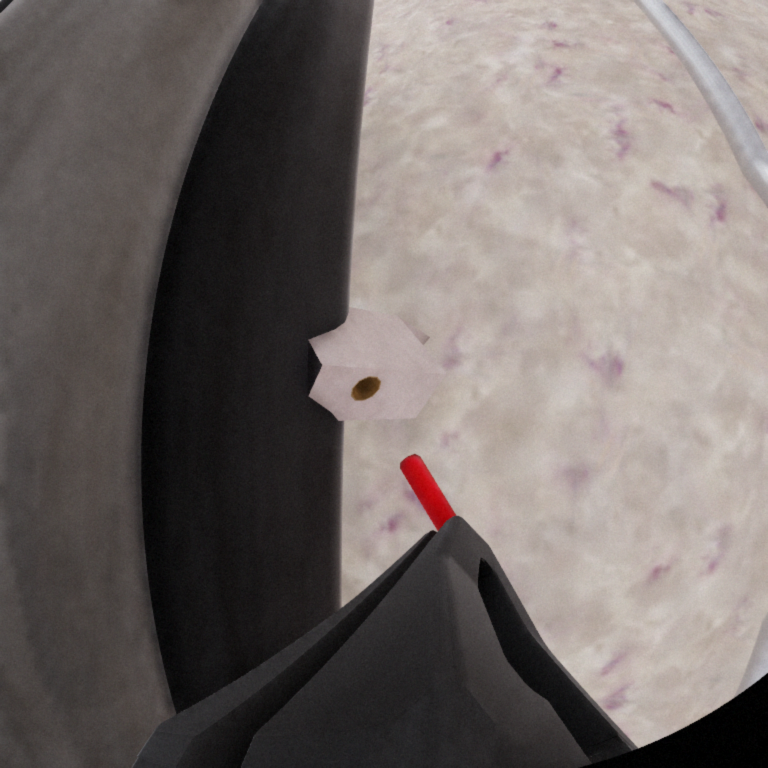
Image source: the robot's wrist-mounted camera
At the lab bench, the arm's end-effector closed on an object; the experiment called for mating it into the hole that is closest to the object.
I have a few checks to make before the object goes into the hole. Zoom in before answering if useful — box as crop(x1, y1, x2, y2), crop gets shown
crop(310, 340, 500, 530)
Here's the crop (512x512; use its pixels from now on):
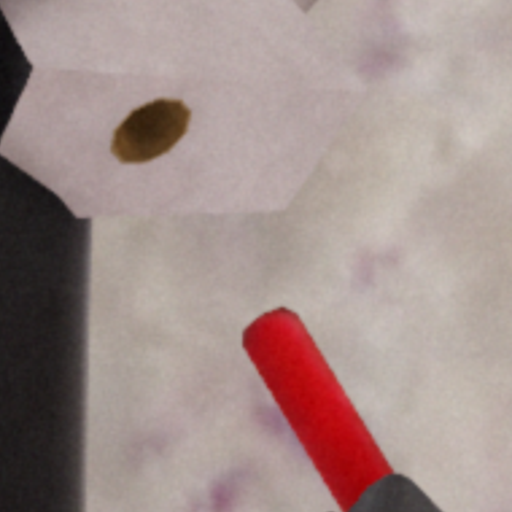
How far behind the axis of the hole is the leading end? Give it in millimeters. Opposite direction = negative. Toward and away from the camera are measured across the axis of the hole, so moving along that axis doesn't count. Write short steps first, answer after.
Leading end at (261, 314), hole at (151, 131)
Gap along the axis ≈ 23.7 mm
Pushed straight in, it lands at (155, 147)
Its miss has a component of 16.1 px away from the viewer
Scale that way ≈ 5.5 px/mm
Offset = 16.1 / 5.5 = 2.9 mm
=> 2.9
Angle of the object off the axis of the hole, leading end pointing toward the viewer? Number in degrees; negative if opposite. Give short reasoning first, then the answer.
If it were straight, the object would be seen about 65° from end-on
It's seen about 84° from end-on
Its back end leans 84 - 65 = 19° away from the viewer, so its leading end points toward the viewer
=> 19
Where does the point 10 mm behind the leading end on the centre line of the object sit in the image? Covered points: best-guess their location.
(314, 402)
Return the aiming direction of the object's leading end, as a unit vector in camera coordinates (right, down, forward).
[-0.50, -0.82, 0.29]
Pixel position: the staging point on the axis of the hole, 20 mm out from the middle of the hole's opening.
(239, 271)
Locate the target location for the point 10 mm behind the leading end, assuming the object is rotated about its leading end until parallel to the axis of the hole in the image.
(313, 396)
